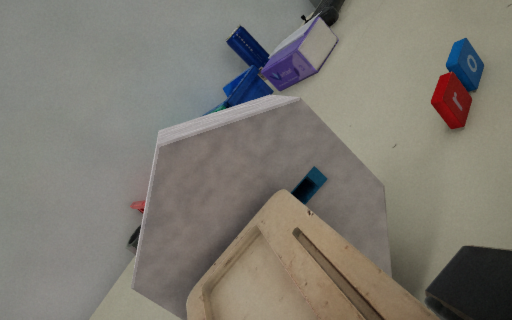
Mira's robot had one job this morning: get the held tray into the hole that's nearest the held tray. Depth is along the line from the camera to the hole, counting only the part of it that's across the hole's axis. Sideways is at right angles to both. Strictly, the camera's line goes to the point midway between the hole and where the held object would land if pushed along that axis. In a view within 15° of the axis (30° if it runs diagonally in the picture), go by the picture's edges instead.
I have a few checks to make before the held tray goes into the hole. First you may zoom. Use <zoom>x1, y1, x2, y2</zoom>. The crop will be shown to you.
<zoom>50, 40, 330, 320</zoom>
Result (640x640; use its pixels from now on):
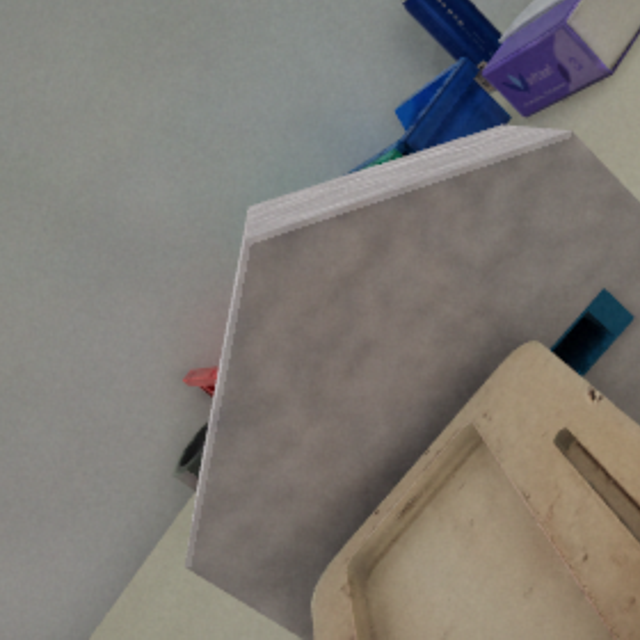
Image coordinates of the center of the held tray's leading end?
[433, 469]
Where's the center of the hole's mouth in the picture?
[496, 442]
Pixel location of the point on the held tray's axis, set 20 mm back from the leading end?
[457, 522]
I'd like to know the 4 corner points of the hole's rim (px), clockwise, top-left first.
[587, 310], [614, 336], [406, 573], [375, 551]
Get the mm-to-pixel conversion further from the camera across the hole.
4.5
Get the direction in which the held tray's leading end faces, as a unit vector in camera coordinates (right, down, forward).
[-0.24, -0.19, 0.95]
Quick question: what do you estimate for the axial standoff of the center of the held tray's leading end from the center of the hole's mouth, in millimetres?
4.9
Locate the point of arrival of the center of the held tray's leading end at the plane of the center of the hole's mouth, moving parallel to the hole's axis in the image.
[428, 458]
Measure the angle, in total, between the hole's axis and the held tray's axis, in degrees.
1
